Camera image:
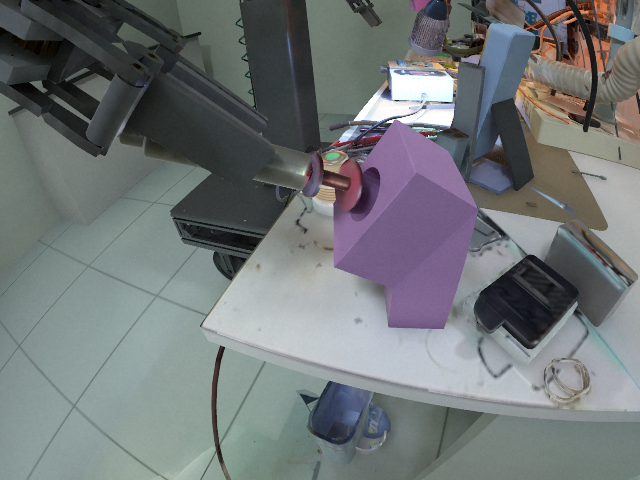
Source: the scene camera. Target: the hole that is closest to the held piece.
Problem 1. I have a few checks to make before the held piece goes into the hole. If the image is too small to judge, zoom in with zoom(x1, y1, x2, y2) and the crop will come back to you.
zoom(260, 100, 430, 270)
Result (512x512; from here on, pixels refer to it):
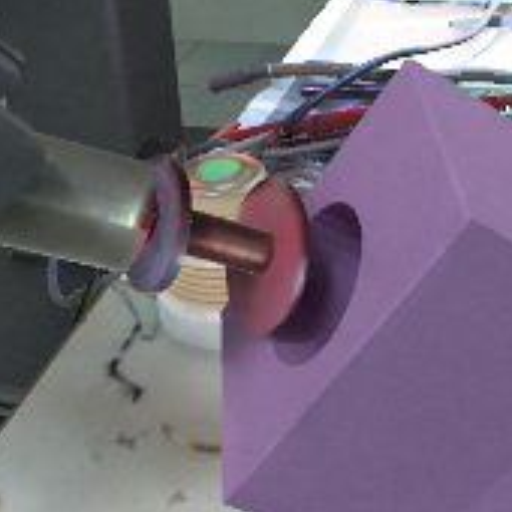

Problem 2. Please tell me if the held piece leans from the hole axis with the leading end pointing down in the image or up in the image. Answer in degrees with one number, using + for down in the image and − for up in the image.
-8

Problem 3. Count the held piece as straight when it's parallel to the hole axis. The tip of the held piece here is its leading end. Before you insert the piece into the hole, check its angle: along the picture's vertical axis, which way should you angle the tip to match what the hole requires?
Down

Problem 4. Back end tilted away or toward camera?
toward

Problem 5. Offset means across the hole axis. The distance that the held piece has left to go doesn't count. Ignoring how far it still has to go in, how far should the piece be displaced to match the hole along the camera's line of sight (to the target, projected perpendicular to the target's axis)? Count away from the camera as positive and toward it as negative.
-15.5 mm

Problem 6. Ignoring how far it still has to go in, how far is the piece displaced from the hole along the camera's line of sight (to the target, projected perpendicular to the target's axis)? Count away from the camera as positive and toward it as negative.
+15.5 mm
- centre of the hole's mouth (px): (313, 281)
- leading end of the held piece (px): (274, 255)
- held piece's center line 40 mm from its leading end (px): (70, 201)
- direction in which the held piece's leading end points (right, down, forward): [0.89, 0.16, 0.42]
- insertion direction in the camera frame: [0.88, 0.34, 0.32]
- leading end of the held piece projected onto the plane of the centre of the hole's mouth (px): (287, 261)
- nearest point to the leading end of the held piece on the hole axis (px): (299, 275)
